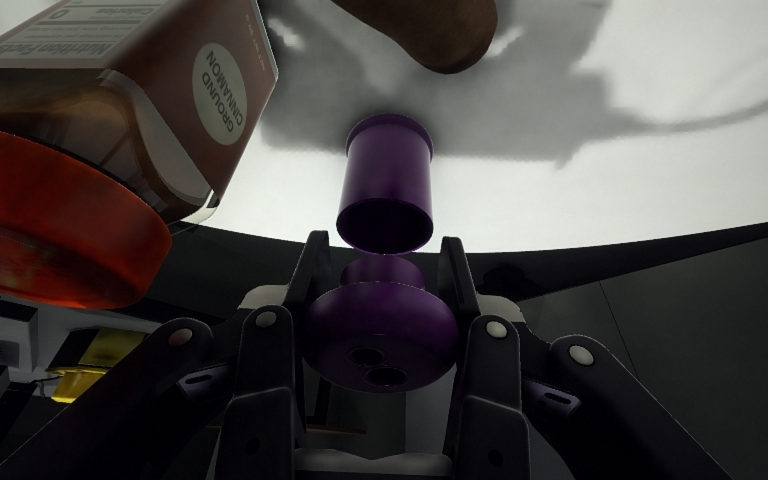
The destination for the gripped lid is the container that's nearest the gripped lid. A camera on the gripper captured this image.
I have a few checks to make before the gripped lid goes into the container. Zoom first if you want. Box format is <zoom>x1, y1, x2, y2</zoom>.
<zoom>190, 70, 520, 400</zoom>
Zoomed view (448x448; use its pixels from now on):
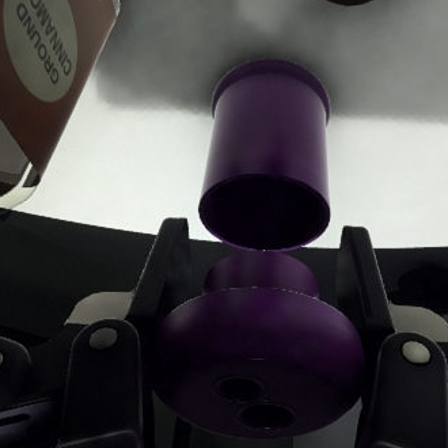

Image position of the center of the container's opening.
(264, 218)

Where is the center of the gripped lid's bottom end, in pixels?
(260, 290)

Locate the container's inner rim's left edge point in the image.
(203, 214)

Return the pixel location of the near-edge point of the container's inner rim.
(266, 176)

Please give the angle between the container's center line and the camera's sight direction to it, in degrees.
53.8

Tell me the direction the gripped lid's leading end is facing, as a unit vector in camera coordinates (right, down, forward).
[0.03, -0.68, 0.74]

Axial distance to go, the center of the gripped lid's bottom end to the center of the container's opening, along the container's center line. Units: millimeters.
32 mm

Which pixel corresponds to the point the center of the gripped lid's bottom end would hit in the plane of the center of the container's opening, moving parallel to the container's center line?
(266, 193)

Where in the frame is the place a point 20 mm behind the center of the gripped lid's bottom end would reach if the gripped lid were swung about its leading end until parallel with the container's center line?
(256, 369)

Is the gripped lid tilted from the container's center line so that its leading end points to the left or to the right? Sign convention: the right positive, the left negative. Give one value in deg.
-0.8

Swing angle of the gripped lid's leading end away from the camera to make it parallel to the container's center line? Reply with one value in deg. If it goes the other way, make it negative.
-13.1

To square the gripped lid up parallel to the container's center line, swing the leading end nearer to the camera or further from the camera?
nearer

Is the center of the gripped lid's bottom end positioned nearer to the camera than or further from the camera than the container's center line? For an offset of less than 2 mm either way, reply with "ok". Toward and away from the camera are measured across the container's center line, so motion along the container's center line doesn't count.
nearer
